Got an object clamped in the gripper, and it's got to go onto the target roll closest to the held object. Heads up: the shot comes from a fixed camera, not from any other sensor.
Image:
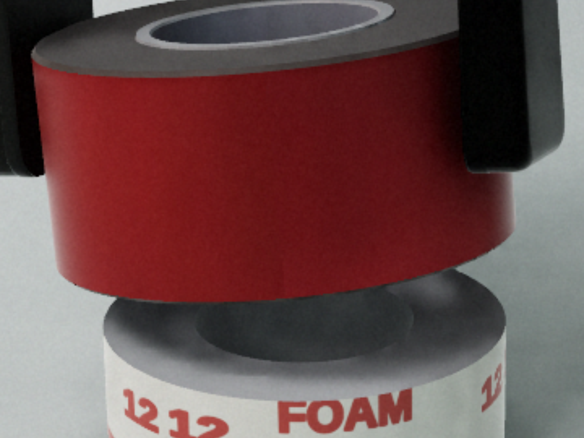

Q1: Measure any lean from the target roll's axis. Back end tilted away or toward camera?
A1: away
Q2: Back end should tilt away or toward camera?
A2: toward
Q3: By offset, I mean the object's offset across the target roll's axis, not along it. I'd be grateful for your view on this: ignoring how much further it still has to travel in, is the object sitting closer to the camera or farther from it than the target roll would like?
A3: farther
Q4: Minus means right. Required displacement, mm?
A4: -2.2 mm
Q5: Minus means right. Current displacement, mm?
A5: 2.2 mm
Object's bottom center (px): [283, 242]
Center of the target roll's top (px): [304, 318]
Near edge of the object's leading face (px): [281, 302]
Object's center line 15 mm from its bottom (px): [271, 114]
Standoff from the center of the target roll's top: 0.74 cm
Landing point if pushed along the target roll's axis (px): [284, 302]
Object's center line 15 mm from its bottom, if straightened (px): [281, 117]
